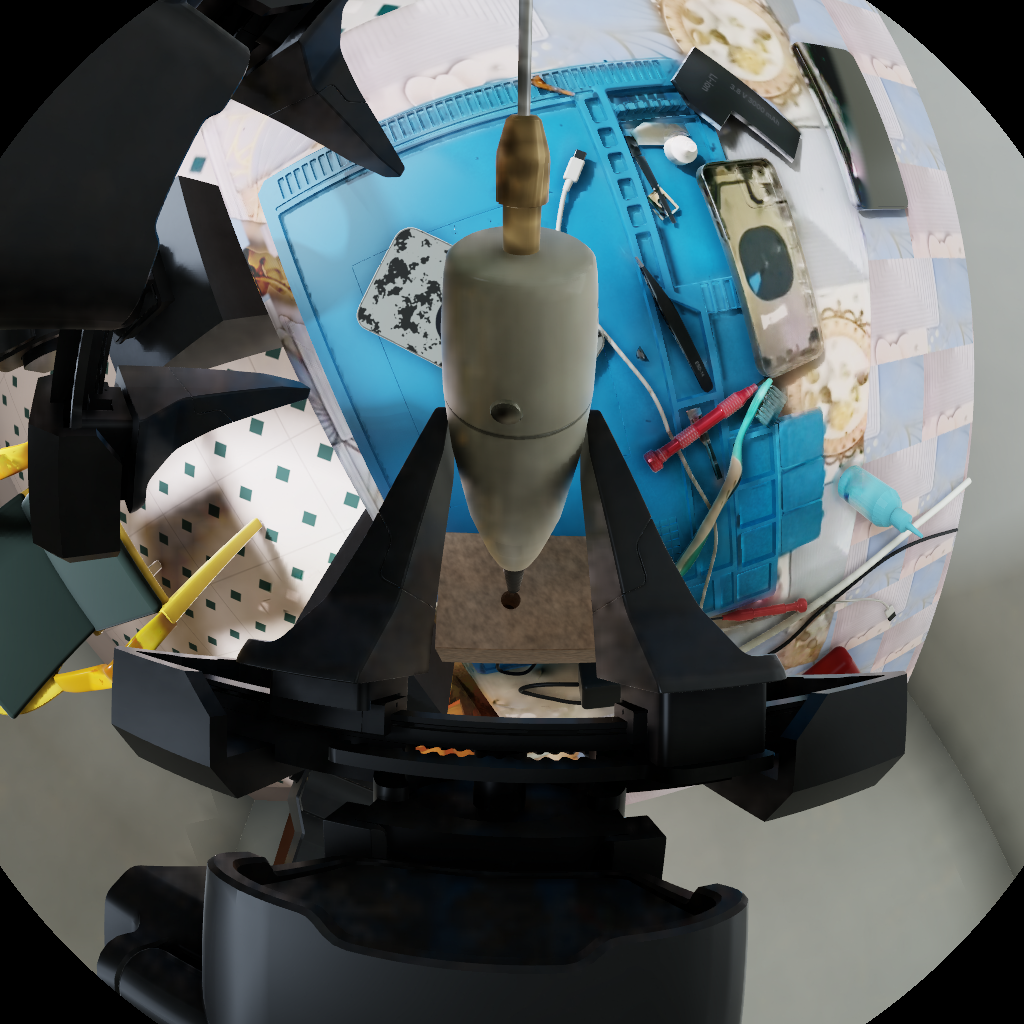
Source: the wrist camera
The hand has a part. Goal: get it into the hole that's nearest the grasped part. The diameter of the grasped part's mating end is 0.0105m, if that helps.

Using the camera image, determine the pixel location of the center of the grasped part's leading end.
[513, 587]

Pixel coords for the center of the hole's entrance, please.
[510, 599]

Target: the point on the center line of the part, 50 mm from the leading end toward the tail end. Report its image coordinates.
[514, 542]

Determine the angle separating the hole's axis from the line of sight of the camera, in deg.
17 degrees

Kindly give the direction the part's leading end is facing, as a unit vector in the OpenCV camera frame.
[-0.01, 0.51, 0.86]

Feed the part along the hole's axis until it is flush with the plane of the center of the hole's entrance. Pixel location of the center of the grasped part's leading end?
[508, 605]

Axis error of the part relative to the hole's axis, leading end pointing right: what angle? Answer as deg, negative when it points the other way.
5

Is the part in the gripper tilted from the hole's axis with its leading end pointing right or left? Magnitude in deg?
right, 5 degrees

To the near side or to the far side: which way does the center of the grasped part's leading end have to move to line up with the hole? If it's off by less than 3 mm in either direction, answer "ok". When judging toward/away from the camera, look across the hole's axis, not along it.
far side

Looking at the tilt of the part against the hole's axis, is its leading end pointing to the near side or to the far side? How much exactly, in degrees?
near side, 1 degree
